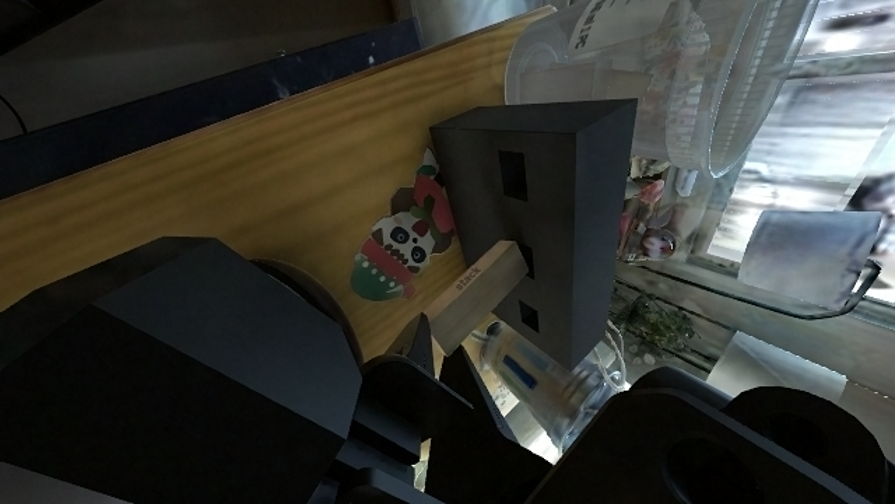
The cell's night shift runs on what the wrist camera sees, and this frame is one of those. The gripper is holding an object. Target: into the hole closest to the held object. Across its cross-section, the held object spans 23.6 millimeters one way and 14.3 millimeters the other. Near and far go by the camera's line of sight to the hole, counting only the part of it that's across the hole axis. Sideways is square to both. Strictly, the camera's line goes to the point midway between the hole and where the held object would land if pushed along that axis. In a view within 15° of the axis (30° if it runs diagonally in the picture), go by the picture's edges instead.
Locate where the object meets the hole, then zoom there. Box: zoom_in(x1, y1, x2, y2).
zoom_in(410, 200, 600, 390)
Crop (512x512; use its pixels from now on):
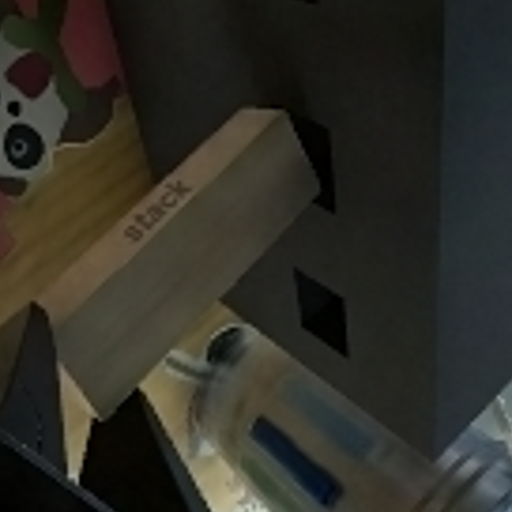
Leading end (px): (282, 148)
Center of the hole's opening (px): (303, 159)
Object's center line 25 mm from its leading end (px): (215, 214)
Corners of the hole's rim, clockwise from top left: (270, 102), (329, 127), (336, 215), (282, 185)
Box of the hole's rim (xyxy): [270, 102, 336, 215]
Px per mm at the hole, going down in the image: 4.1
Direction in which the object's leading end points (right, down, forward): [0.70, -0.59, 0.40]
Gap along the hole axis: 6.9 mm
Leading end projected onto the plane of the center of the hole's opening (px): (302, 133)
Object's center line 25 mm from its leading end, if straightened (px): (206, 203)

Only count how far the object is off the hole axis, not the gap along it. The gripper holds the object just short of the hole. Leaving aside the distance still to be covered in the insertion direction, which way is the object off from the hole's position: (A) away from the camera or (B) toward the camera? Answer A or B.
B

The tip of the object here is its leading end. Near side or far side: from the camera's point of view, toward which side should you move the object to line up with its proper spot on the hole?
Far side

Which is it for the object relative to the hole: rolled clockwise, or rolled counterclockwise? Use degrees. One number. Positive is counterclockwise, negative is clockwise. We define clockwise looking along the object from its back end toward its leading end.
17

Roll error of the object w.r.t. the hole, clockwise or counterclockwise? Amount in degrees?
17 deg counterclockwise

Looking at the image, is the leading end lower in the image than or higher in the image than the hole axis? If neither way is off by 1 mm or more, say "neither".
Higher

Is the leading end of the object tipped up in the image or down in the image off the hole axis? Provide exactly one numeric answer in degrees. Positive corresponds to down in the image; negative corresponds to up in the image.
-7
